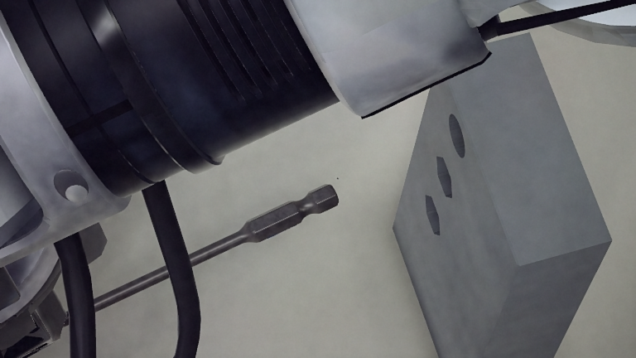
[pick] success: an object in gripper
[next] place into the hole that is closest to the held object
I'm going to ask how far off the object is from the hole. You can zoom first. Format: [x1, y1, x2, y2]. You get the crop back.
[190, 0, 540, 350]
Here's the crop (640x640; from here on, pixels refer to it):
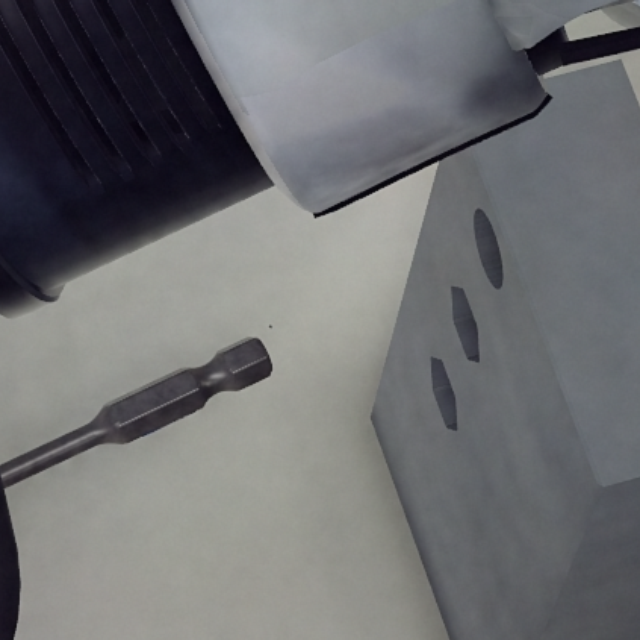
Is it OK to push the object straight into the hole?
Not yet. Swing the object's tail end 10.0° up in the image, pivoting on its leading end. Shift the object 3.5 mm down in the image and 3.6 mm closer to the camera. Then push it straight in.
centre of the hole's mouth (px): (465, 324)
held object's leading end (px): (264, 353)
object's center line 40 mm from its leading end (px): (25, 466)
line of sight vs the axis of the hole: 75.9°
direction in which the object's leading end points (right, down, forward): [0.89, -0.41, 0.21]
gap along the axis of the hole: 30.2 mm
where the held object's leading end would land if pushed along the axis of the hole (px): (453, 303)
